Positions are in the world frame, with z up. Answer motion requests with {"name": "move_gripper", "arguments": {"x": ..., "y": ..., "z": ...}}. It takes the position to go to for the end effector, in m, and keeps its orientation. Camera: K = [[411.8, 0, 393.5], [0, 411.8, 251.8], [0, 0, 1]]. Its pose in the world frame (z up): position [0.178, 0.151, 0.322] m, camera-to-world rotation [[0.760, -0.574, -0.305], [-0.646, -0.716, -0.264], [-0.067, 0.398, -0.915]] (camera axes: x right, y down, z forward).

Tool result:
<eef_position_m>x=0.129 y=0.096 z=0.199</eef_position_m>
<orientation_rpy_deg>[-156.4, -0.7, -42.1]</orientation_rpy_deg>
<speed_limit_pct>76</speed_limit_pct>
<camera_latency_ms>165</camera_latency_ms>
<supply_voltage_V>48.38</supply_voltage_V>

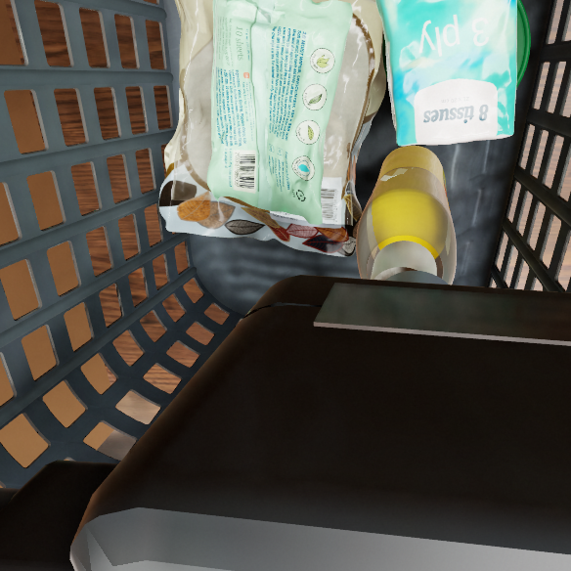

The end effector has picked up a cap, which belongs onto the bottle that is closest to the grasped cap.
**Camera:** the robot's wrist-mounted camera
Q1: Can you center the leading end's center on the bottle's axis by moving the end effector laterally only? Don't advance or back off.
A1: {"name": "move_gripper", "arguments": {"x": 0.127, "y": 0.101, "z": 0.199}}
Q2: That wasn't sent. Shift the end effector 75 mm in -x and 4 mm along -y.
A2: {"name": "move_gripper", "arguments": {"x": 0.054, "y": 0.092, "z": 0.199}}
